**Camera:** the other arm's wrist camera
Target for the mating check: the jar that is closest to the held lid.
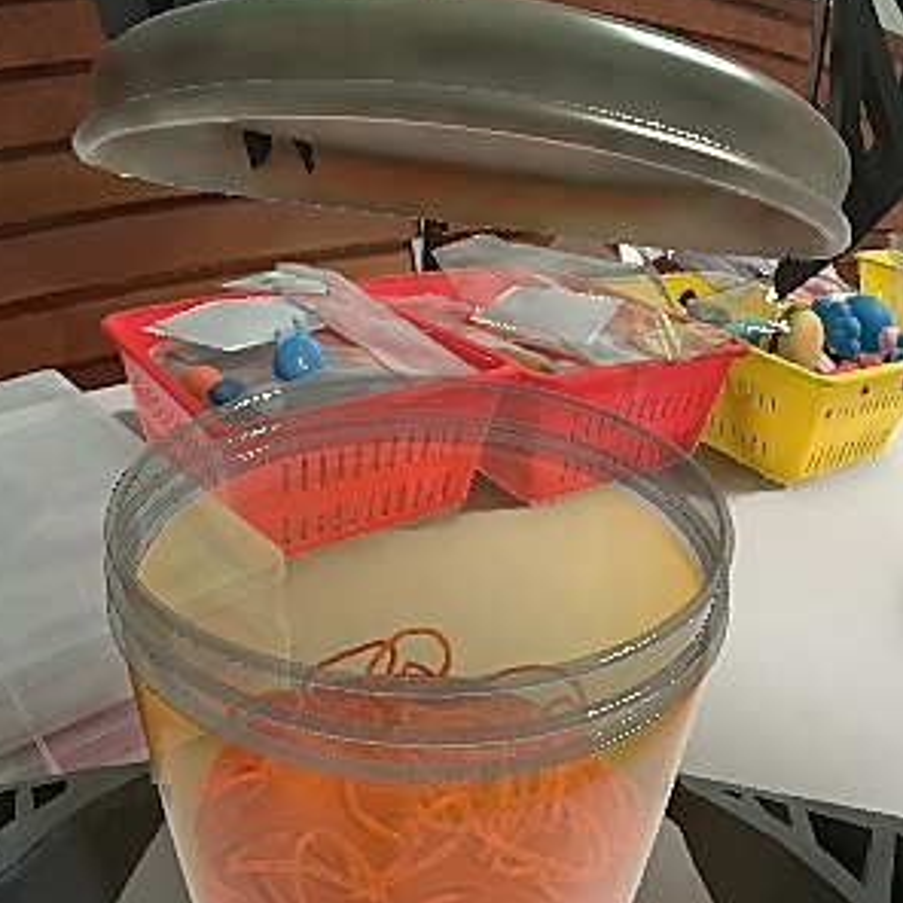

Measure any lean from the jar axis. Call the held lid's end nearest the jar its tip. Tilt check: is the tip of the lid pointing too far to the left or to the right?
left

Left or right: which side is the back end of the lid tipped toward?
Right

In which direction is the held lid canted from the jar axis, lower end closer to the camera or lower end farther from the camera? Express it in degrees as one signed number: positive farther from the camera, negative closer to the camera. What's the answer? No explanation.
-14

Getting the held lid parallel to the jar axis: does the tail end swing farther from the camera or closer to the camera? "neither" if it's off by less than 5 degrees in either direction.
closer

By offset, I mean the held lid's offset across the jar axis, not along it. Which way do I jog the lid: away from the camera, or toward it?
away

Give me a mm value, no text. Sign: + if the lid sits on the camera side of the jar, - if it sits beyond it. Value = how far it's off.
2.2
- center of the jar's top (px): (420, 478)
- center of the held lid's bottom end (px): (461, 195)
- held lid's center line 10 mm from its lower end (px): (471, 110)
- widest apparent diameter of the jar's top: 628 px
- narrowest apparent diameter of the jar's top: 312 px
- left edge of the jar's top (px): (120, 470)
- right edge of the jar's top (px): (725, 491)
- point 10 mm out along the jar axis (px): (422, 406)
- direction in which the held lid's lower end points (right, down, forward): [-0.12, 0.95, 0.30]
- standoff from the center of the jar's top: 36.4 mm
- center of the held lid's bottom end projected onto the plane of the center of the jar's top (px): (449, 486)
